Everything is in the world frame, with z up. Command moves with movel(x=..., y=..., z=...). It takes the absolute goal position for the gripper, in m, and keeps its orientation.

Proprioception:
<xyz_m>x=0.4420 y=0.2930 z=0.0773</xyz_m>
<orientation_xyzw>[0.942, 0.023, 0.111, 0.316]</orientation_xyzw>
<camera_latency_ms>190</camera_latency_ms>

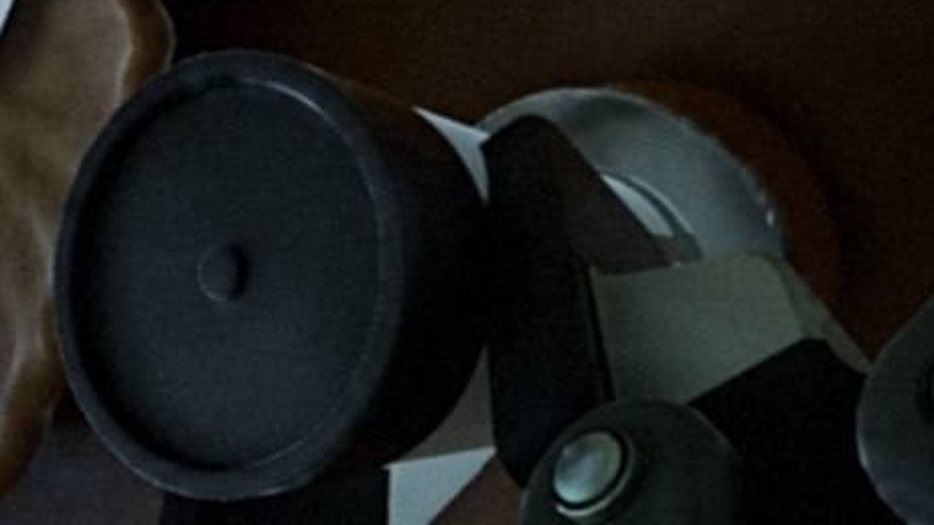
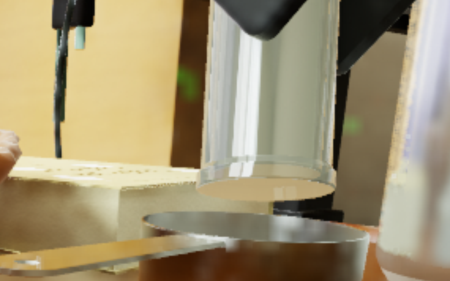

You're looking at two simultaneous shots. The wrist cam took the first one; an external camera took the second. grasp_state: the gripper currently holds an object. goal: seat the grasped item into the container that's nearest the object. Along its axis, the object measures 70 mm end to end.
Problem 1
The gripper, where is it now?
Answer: x=0.4420 y=0.2930 z=0.0773
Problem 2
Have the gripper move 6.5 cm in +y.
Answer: movel(x=0.4420, y=0.3580, z=0.0773)
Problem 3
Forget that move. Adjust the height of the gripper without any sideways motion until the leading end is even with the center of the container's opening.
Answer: movel(x=0.4420, y=0.2930, z=0.0686)
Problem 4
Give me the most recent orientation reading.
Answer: [0.942, 0.023, 0.111, 0.316]
